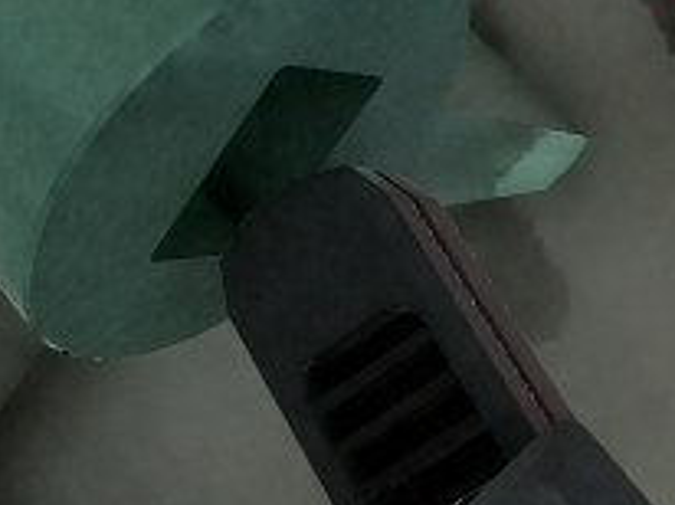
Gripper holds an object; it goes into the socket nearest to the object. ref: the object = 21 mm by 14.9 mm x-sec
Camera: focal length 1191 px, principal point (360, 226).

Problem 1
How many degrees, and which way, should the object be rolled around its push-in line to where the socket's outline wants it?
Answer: 7.9° counterclockwise.
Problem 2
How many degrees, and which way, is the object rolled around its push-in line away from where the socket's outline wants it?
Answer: 7.9° clockwise.
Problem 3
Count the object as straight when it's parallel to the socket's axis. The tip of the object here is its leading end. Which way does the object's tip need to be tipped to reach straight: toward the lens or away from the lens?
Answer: Away from the lens, by 5.3°.
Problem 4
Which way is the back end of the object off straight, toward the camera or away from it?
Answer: Away from the camera, by 5.3°.
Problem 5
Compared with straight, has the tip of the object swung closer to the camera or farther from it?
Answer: closer
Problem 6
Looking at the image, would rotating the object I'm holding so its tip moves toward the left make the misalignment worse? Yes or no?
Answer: No
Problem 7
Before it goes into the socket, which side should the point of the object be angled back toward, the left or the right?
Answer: It should be angled back toward the left.
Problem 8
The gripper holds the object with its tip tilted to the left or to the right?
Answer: The tip is tilted to the right.
